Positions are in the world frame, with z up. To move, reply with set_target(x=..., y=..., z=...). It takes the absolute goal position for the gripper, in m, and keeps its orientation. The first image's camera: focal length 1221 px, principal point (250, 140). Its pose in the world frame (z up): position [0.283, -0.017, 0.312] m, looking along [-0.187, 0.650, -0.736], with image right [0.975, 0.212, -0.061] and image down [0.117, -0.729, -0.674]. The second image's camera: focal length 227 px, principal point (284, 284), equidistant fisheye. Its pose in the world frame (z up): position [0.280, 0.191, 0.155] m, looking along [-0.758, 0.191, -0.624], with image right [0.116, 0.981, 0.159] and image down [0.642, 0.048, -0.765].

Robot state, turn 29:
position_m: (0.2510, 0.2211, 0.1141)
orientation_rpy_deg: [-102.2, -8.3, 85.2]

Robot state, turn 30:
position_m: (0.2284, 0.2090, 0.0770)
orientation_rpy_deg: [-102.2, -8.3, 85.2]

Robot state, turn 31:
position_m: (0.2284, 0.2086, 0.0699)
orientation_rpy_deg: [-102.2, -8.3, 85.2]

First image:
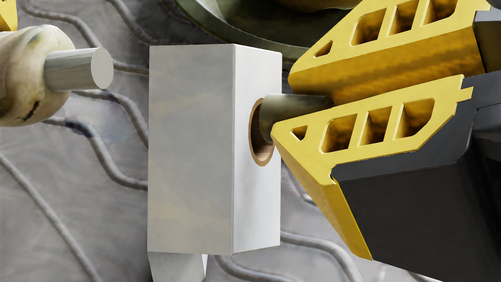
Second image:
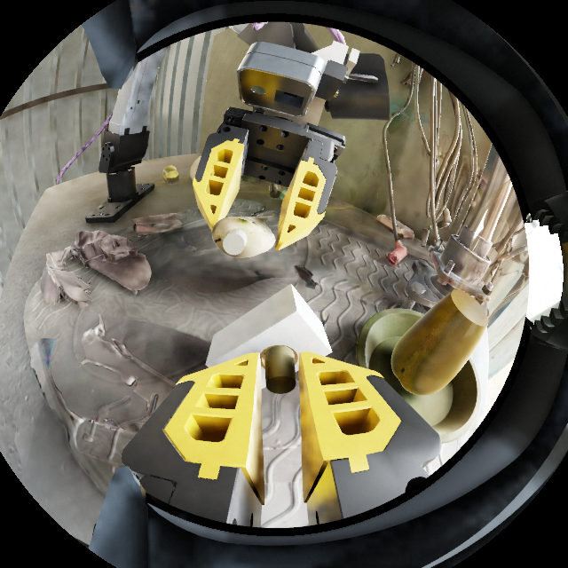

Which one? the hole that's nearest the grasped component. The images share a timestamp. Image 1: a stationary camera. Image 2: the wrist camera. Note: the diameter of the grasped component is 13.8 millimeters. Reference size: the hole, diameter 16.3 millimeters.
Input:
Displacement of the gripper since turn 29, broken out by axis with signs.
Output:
(-0.0226, -0.0125, -0.0442)

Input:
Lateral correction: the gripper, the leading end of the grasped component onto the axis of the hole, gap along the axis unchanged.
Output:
set_target(x=0.2300, y=0.2092, z=0.0637)
